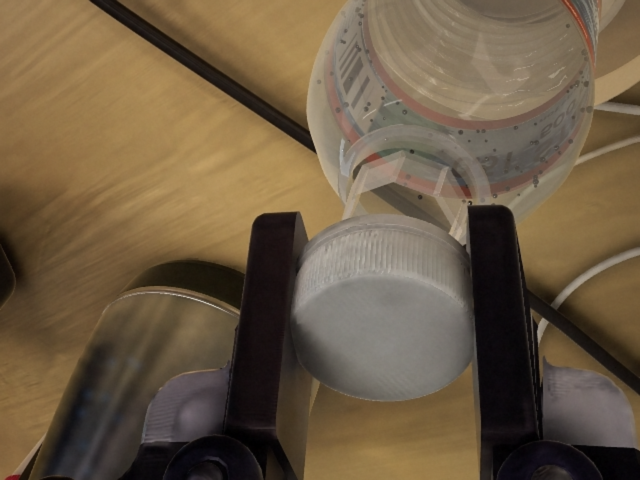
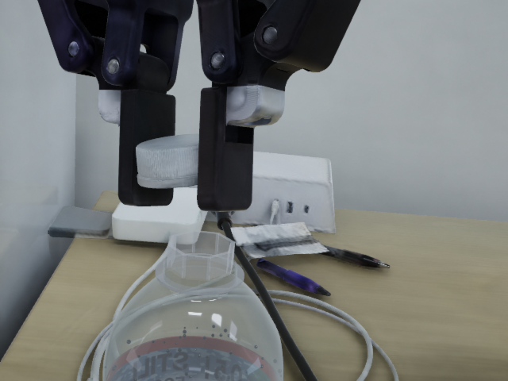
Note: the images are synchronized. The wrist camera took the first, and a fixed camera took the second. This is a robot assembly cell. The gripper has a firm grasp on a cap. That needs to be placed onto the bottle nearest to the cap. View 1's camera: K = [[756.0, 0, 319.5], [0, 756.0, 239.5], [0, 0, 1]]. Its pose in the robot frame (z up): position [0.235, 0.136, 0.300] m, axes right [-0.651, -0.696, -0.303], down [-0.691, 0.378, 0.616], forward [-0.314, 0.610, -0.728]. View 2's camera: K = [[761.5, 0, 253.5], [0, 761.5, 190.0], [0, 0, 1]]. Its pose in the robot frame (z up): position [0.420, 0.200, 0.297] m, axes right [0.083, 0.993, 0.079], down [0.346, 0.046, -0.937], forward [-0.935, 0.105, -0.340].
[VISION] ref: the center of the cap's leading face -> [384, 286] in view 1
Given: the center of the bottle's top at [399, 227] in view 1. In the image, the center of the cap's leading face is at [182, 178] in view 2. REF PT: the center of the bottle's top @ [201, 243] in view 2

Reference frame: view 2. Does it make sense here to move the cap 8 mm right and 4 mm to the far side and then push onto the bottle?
No. Swing the cap's back end 10° right and 7° to the near side, pivoting on its leading end. Then make that move, and push it straight on.

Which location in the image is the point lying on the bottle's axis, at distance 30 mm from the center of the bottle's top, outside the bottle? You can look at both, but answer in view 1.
[356, 342]

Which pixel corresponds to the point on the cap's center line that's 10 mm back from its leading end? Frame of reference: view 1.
[382, 332]

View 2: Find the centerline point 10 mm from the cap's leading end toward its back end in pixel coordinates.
[178, 147]

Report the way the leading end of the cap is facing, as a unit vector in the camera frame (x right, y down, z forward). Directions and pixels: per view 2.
[0.10, 0.97, 0.23]

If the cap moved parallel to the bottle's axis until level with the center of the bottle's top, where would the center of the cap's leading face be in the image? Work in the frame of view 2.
[179, 247]

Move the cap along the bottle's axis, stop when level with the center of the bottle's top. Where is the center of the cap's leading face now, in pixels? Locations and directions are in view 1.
[417, 195]
